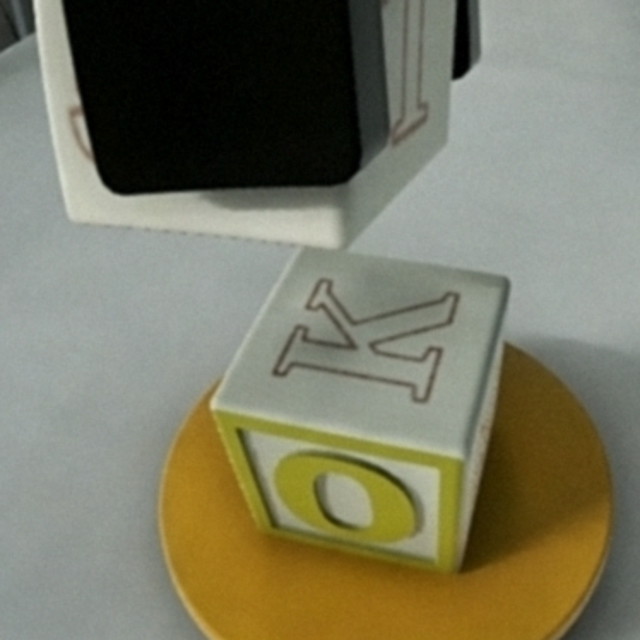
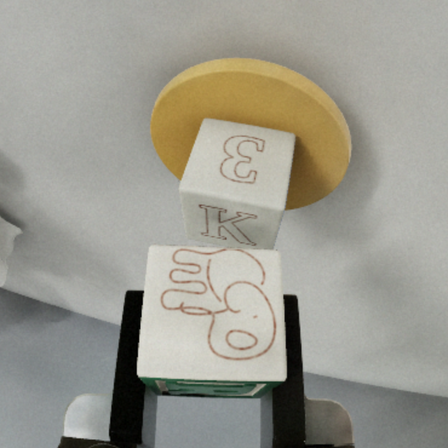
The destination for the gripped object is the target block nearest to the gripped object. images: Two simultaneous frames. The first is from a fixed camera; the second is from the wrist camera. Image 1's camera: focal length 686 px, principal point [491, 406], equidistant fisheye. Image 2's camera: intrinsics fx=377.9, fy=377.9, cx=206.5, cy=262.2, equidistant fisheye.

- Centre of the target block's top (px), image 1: [369, 331]
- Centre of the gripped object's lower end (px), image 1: [270, 178]
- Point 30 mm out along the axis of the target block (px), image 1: [357, 102]
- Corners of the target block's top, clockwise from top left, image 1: [298, 239], [514, 272], [470, 459], [203, 405]
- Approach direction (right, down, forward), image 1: [-0.08, 0.62, 0.78]
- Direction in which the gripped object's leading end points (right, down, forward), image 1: [-0.07, 0.78, 0.62]
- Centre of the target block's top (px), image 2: [229, 226]
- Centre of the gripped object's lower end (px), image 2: [212, 273]
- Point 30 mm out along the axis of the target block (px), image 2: [205, 318]
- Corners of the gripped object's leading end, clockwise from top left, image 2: [148, 241], [281, 247], [260, 297], [158, 293]
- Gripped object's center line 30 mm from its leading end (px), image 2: [209, 389]
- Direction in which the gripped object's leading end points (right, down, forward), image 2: [0.03, -0.89, 0.46]
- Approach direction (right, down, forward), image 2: [0.24, -0.88, 0.40]
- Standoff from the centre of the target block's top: 20.5 mm
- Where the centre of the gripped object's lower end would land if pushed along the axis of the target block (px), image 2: [228, 208]
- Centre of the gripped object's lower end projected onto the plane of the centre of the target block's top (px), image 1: [292, 320]
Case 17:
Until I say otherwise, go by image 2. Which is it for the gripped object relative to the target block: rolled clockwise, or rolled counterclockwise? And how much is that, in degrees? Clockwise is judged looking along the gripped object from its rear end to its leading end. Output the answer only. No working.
Clockwise, 3.1 degrees
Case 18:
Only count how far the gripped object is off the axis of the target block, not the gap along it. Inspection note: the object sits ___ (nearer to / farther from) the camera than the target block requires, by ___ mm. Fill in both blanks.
Nearer to, 9.7 mm
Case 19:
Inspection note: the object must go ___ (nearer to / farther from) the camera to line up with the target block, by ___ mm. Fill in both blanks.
Farther from, 9.7 mm
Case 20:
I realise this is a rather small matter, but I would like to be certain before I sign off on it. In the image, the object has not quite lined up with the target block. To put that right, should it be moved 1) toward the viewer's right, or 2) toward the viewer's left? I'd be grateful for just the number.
1
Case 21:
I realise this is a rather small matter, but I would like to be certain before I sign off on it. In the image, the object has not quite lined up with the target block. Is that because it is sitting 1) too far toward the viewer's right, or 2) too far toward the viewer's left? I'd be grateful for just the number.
2
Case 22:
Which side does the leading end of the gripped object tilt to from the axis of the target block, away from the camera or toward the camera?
Away
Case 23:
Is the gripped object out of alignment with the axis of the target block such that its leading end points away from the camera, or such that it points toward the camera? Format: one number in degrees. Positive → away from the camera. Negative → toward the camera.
3.9
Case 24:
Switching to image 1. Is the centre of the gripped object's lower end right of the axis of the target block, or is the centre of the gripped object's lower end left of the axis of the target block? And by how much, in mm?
Left, 9.1 mm
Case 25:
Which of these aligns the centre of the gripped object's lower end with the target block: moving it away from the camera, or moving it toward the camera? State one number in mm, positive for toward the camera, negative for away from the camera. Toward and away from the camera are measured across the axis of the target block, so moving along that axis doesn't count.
3.8
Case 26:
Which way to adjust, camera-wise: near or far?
Near.
